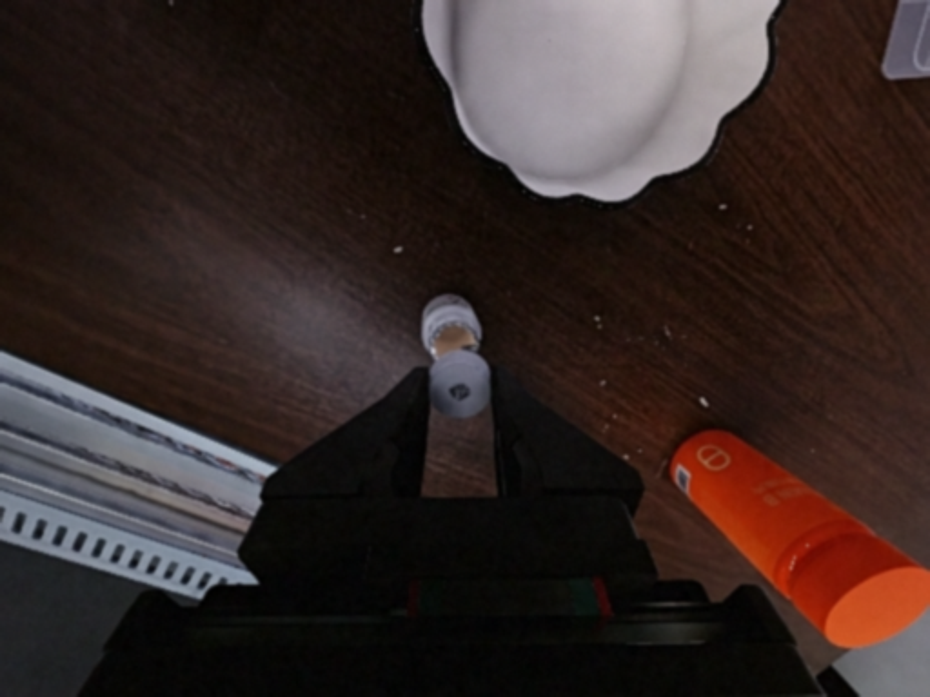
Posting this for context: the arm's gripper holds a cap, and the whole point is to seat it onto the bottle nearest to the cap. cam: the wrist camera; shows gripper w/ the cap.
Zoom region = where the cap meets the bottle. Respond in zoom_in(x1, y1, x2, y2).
zoom_in(370, 300, 560, 490)
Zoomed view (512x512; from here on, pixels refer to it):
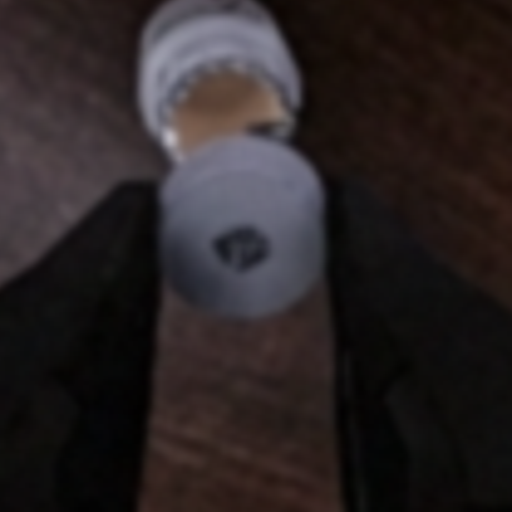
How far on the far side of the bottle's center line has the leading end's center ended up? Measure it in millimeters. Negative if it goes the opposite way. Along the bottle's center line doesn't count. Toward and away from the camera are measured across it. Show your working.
Leading end at [242, 209], bottle at [227, 125]
Gap along the axis ≈ 12.0 mm
Pushed straight on, it lands at [236, 180]
Its miss has a component of 55.6 px to the far side
Scale that way ≈ 5.58 px/mm
Offset = 55.6 / 5.58 = 10.0 mm
So: 10.0
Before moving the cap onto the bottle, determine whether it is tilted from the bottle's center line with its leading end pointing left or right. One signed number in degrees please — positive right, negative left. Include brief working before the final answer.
Leading end at [242, 209]
10 mm back along its center line: [242, 242]
If it were straight, that would be at [248, 237]
The difference has a component of 7.5 px left
At about 6.86 px/mm, that's 7.5 / 6.86 = 1.1 mm
Its back end leans asin(1.1 / 10) = 6° that way, so its leading end points right
So: 6
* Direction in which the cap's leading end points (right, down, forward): [0.00, -0.40, 0.92]
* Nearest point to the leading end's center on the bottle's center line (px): [233, 151]
